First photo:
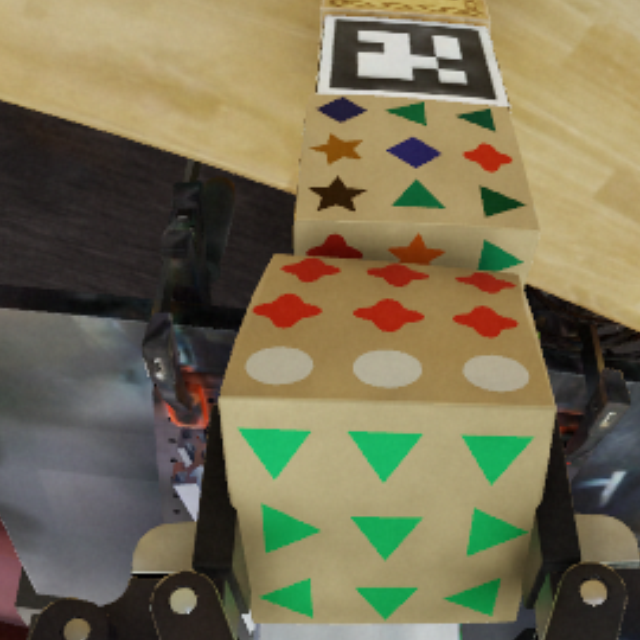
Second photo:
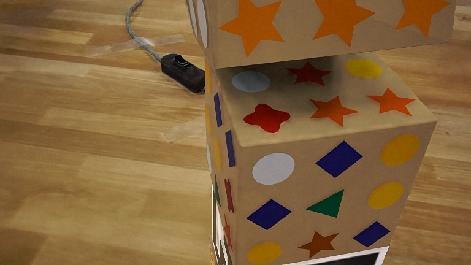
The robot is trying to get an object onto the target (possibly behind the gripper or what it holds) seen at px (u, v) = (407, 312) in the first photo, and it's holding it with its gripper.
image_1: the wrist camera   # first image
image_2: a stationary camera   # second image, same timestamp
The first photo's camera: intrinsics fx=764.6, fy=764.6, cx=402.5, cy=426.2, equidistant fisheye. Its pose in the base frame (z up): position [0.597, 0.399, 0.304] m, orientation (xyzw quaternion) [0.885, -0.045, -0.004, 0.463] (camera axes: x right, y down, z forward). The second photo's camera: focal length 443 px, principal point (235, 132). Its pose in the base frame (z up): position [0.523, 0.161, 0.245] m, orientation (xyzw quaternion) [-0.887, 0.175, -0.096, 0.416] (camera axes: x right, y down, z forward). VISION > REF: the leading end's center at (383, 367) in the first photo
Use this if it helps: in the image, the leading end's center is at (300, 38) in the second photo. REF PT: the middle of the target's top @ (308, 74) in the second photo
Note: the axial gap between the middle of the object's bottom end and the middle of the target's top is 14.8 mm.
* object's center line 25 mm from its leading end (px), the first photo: (385, 428)
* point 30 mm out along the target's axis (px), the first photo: (412, 409)
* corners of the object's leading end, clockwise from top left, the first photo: (267, 252), (519, 272), (480, 464), (265, 452)
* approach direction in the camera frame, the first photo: [-0.04, -0.82, 0.57]
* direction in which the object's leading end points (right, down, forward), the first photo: [-0.04, -0.59, 0.81]
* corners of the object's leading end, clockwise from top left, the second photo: (189, 34), (352, 18), (457, 43), (215, 71)
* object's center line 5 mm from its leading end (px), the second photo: (300, 20)
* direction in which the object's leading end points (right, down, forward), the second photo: [0.07, 0.93, 0.36]
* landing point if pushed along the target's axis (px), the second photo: (294, 83)
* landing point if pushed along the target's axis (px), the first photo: (382, 322)

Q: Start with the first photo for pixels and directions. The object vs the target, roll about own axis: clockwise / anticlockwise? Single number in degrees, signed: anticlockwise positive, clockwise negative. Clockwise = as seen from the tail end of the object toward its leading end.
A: -1

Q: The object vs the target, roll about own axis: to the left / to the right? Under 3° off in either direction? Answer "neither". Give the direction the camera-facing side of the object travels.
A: neither

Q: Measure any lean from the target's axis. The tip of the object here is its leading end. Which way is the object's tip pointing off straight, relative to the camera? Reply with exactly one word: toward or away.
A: away

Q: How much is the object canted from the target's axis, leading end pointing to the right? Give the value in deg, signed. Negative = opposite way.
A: -1

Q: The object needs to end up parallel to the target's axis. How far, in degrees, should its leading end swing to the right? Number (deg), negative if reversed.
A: 1

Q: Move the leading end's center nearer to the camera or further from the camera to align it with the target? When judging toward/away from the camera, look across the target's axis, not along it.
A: nearer

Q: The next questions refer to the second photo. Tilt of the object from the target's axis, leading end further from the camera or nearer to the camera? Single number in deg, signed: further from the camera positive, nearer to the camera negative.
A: -17

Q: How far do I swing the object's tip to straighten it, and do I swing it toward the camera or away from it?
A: 17°, away from the camera
